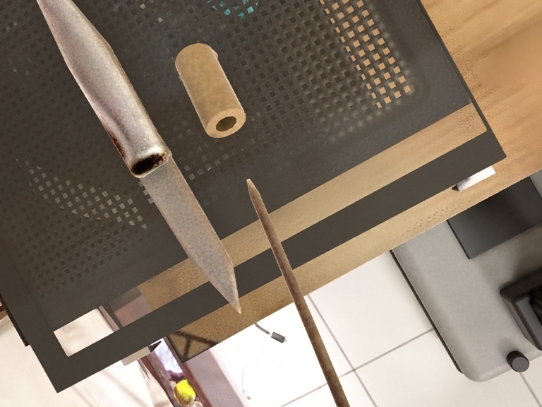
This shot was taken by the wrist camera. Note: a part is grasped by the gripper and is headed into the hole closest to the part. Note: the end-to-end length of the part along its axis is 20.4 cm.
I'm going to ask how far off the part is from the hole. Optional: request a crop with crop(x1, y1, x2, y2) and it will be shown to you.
crop(170, 90, 330, 250)
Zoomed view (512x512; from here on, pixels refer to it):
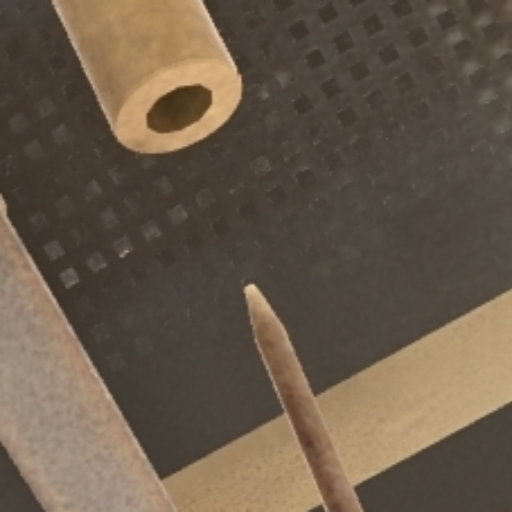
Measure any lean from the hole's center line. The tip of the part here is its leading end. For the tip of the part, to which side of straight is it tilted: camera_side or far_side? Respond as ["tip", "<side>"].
["tip", "far_side"]
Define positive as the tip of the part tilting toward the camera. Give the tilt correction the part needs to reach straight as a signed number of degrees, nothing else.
9
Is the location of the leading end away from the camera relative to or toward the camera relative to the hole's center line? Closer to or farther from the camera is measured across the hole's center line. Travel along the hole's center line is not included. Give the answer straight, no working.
Away
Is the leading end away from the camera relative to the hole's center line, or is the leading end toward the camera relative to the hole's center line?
Away
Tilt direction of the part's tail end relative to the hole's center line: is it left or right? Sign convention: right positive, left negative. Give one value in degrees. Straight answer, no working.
-3
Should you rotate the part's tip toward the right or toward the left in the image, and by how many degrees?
Toward the left, 3°
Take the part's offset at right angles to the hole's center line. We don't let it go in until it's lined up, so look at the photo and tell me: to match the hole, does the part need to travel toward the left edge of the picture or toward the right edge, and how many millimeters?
Toward the right edge, 2 mm
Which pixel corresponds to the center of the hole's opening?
[179, 109]
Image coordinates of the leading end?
[250, 288]
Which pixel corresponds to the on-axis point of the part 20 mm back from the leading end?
[299, 406]
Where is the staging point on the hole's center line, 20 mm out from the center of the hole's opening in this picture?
[236, 224]
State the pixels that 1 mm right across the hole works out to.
7.3
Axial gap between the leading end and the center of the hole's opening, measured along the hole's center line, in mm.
26 mm
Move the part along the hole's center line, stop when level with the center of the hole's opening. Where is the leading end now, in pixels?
[179, 142]
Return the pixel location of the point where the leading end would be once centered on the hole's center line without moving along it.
[252, 258]
